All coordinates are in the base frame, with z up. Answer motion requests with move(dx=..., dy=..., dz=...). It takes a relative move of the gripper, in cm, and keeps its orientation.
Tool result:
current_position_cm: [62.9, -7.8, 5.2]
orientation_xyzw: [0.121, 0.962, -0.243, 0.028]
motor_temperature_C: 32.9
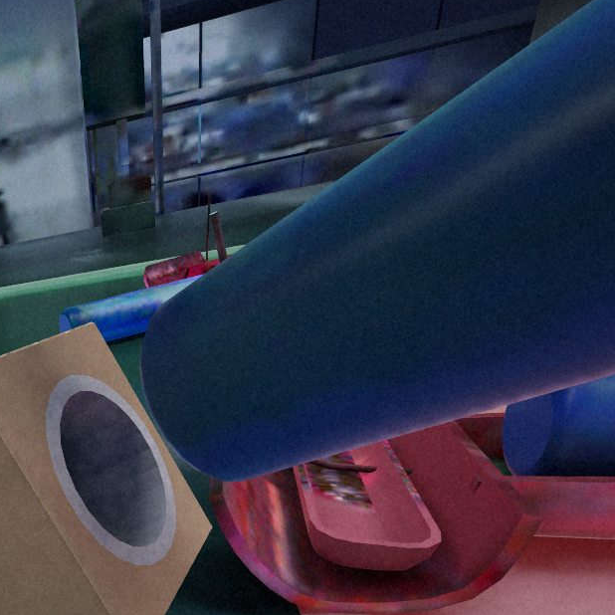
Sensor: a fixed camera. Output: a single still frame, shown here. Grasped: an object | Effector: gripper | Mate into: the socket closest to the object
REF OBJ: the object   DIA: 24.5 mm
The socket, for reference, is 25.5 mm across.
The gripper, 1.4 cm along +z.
move(dx=0.0, dy=0.0, dz=1.4)
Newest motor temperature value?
32.9 C
